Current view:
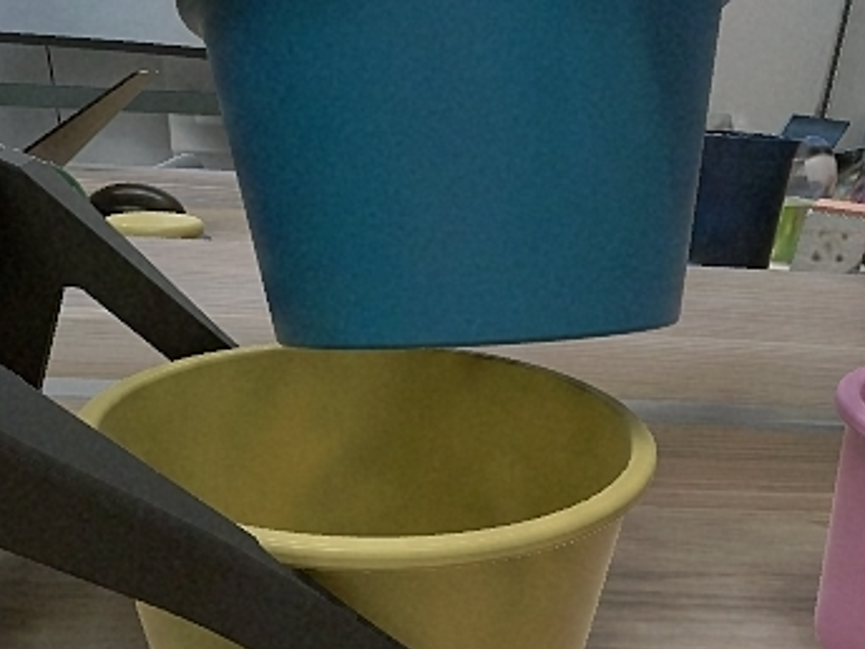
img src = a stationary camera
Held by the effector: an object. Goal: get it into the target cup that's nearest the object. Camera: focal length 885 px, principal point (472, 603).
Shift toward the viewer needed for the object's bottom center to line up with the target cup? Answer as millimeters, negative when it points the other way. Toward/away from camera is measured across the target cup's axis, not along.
14.0

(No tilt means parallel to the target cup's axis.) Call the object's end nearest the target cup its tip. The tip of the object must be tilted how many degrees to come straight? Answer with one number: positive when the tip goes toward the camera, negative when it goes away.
-11°

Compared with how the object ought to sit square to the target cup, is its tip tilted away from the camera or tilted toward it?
Toward it

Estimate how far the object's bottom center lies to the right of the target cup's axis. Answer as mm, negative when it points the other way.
16.8

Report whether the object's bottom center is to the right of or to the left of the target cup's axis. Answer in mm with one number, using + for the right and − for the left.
16.8

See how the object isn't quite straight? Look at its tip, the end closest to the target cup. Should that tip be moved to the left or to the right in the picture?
Left

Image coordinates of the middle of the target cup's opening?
(371, 416)

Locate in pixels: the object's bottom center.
(477, 331)

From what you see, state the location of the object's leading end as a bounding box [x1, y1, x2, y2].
[276, 316, 679, 351]

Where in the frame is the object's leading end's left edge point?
(278, 342)

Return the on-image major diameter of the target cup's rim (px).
536

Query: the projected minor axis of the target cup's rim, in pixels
190

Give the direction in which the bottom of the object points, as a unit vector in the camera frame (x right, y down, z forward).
[0.05, 0.93, 0.35]

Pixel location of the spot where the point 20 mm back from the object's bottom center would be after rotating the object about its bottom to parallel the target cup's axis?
(484, 202)

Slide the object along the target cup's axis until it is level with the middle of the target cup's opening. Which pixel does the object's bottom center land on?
(473, 393)
